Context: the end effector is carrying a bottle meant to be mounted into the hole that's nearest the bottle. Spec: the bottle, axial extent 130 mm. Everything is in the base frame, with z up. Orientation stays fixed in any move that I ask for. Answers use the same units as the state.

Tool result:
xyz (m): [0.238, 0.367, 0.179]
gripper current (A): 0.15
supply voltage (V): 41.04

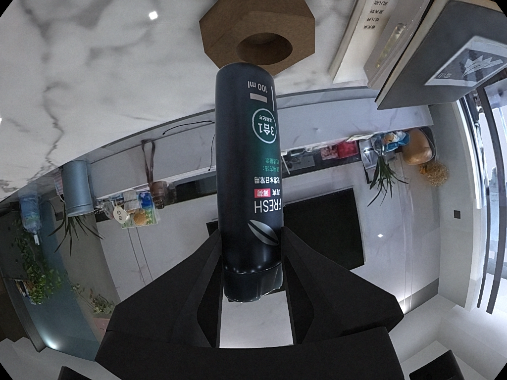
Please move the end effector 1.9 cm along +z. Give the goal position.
[0.238, 0.367, 0.198]

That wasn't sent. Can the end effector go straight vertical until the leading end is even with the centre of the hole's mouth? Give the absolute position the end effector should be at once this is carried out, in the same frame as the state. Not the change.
[0.238, 0.367, 0.159]
